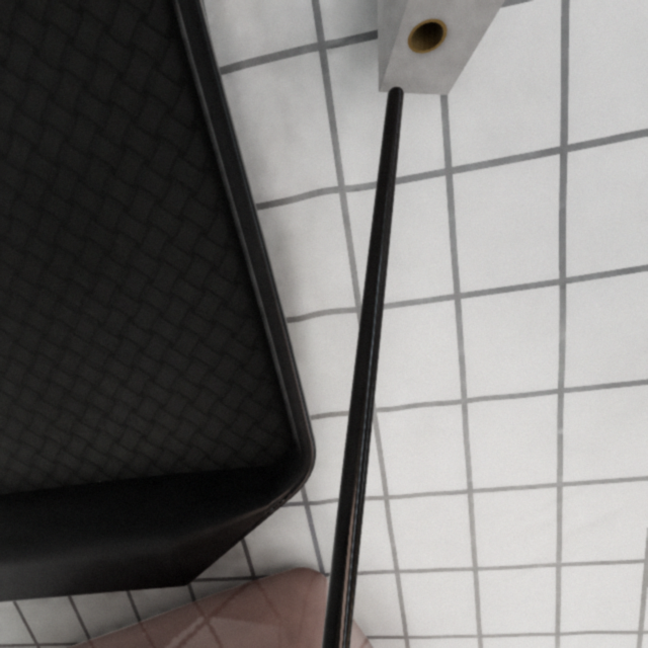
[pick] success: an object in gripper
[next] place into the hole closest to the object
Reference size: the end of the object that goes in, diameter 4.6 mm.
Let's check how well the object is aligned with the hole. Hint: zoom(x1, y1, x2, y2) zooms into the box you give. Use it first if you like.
zoom(340, 0, 550, 210)
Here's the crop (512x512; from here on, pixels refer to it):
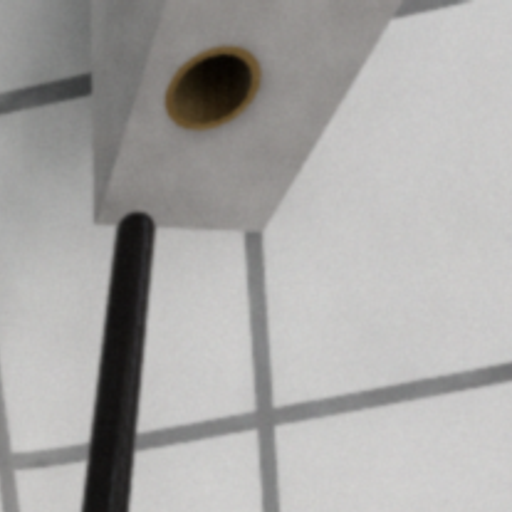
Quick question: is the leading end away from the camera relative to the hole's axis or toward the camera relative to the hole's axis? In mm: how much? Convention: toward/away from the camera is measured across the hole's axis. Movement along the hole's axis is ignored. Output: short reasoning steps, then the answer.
Leading end at (136, 222), hole at (212, 90)
Gap along the axis ≈ 5.8 mm
Pushed straight in, it lands at (135, 167)
Its miss has a component of 58.9 px away from the camera
Scale that way ≈ 8.53 px/mm
Offset = 58.9 / 8.53 = 6.9 mm
Answer: Away, 6.9 mm
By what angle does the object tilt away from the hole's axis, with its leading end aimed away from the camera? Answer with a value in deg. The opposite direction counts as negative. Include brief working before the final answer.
If it were straight, the object would be seen about 53° from end-on
It's seen about 52° from end-on
Its tail end leans 53 - 52 = 1° toward the camera, so its leading end points away from the camera
Answer: 1
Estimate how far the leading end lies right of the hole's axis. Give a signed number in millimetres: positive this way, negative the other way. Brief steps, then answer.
Leading end at (136, 222), hole at (212, 90)
Gap along the axis ≈ 5.8 mm
Pushed straight in, it lands at (135, 167)
Its miss has a component of 79.3 px left
Scale that way ≈ 10.86 px/mm
Offset = 79.3 / 10.86 = 7.3 mm
Answer: -7.3
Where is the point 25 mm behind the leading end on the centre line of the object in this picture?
(110, 459)
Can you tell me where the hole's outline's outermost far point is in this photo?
(210, 122)
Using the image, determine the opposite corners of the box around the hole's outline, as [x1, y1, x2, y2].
[173, 54, 252, 123]
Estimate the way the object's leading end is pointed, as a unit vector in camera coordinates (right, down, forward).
[0.11, -0.99, 0.04]
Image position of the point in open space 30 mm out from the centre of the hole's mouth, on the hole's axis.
(218, 409)
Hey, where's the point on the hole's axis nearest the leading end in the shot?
(213, 151)
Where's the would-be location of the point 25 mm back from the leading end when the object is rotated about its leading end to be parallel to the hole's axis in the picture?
(140, 460)
